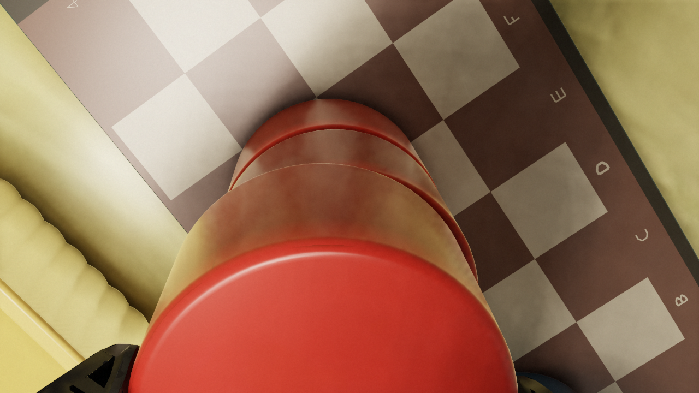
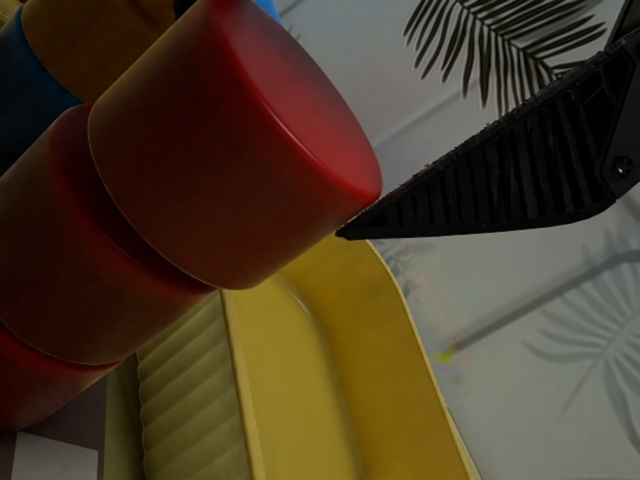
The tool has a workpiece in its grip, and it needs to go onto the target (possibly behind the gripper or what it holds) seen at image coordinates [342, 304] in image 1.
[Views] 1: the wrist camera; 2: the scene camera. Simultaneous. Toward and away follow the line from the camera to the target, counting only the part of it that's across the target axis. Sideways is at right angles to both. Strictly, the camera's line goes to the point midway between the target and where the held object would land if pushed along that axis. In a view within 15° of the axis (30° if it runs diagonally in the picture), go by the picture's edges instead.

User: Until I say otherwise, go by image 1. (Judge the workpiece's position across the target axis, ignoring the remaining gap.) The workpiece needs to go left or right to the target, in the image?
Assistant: Right

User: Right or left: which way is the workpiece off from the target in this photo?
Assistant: It's off to the left.

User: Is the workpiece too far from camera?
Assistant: No

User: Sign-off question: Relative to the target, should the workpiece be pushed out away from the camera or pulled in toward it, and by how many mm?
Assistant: Out away from the camera, 4.9 mm

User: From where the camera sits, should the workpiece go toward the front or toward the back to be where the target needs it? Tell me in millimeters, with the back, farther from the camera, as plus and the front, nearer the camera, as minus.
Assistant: +4.9 mm
